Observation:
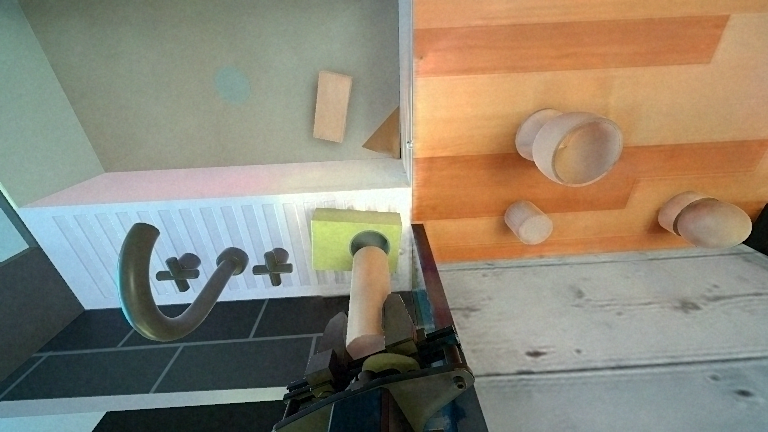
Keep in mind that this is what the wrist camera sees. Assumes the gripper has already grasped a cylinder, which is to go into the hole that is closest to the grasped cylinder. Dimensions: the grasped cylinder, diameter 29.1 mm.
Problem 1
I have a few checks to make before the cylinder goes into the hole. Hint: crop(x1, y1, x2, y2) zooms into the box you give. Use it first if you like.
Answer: crop(270, 180, 450, 360)
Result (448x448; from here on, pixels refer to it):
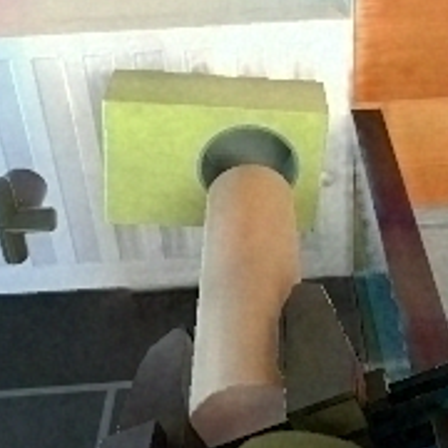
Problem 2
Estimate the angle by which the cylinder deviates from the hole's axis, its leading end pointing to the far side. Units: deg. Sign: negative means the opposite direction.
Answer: 1
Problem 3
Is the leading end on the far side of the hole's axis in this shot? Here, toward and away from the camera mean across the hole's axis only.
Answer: yes
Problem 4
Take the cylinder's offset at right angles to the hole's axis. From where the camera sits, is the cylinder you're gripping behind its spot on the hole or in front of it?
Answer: Behind
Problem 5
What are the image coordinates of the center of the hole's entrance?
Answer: [248, 169]
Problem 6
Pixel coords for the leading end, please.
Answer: [250, 200]
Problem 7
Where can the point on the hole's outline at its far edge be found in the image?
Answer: [248, 207]
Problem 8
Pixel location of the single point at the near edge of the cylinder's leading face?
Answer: [250, 164]
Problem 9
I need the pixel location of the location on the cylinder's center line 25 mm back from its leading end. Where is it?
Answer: [250, 248]
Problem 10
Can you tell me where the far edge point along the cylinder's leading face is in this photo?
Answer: [250, 235]
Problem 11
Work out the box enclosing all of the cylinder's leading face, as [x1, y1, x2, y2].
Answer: [207, 164, 292, 235]
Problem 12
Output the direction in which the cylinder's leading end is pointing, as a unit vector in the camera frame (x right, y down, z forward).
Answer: [-0.05, -0.45, 0.89]
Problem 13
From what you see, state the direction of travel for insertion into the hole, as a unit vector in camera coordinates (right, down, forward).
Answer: [-0.04, -0.46, 0.89]
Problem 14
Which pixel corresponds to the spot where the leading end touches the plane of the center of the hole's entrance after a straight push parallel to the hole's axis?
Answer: [250, 184]
